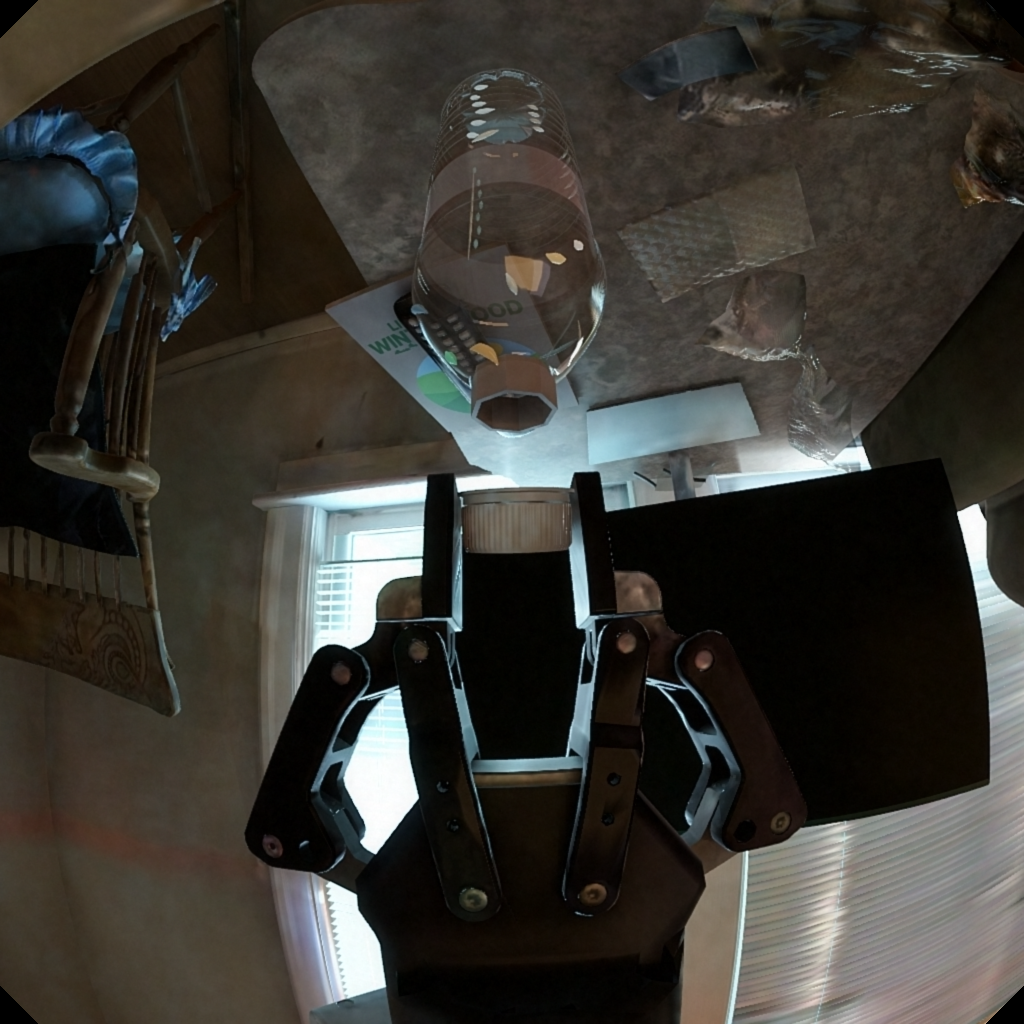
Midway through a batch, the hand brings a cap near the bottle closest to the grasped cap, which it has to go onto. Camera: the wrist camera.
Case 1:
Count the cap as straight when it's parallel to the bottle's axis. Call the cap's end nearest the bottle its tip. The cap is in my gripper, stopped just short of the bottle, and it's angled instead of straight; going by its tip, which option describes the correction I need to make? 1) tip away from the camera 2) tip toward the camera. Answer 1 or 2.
1
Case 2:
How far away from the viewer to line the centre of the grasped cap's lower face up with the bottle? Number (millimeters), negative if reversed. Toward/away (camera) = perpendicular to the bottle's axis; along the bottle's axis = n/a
-1
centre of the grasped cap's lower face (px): (515, 490)
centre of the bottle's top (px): (513, 413)
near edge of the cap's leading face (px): (515, 485)
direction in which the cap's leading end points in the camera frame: [-0.03, -1.00, 0.03]
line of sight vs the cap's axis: 86°
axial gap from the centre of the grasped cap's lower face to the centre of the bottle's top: 23 mm
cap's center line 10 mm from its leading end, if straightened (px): (517, 527)
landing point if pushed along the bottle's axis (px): (513, 414)
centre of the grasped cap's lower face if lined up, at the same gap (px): (516, 489)
